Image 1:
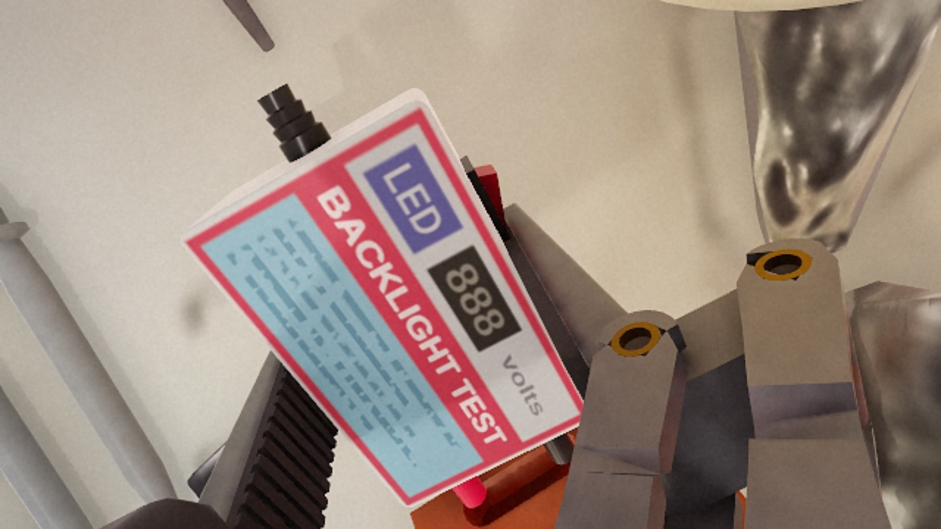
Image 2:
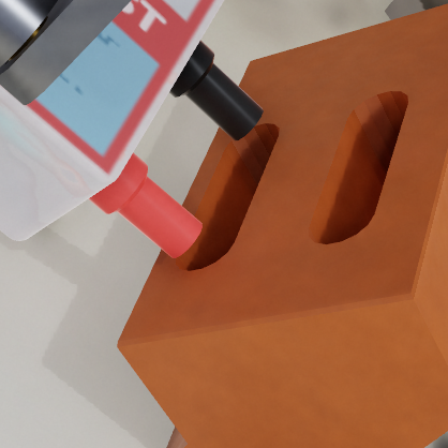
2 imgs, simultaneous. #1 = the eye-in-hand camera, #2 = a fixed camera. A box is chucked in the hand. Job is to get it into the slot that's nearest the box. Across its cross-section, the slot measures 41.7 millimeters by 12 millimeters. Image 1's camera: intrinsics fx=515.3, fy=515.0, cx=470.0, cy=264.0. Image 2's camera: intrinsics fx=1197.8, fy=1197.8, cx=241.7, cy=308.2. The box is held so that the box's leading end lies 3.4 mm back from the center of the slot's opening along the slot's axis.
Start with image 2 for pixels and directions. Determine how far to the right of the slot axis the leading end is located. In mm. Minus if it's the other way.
-0.5
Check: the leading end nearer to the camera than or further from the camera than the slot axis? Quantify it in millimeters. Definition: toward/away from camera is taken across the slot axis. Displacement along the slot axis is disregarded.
Nearer, 0.1 mm
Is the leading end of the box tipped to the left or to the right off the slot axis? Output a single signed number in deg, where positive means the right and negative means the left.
17
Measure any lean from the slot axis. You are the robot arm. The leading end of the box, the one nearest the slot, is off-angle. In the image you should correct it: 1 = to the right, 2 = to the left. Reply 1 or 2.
2
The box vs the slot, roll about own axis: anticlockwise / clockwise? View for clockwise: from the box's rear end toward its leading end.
Clockwise
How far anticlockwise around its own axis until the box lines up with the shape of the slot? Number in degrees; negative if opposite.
9
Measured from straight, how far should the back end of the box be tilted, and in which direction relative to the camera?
11°, toward the camera
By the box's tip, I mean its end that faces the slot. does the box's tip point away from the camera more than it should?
no
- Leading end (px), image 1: (518, 474)
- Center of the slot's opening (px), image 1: (523, 479)
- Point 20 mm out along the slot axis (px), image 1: (504, 453)
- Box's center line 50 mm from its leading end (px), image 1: (437, 354)
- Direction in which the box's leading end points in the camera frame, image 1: [0.46, 0.79, 0.39]
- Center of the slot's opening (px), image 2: (229, 192)
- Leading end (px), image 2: (218, 180)
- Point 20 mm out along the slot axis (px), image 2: (177, 105)
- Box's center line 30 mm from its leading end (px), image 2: (92, 69)
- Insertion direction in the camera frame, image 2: [0.44, 0.70, 0.56]
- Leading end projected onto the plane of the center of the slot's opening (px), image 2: (227, 194)
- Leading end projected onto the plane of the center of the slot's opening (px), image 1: (522, 478)
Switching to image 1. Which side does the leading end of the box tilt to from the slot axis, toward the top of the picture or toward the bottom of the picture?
Down
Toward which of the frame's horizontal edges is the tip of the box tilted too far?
Toward the bottom edge
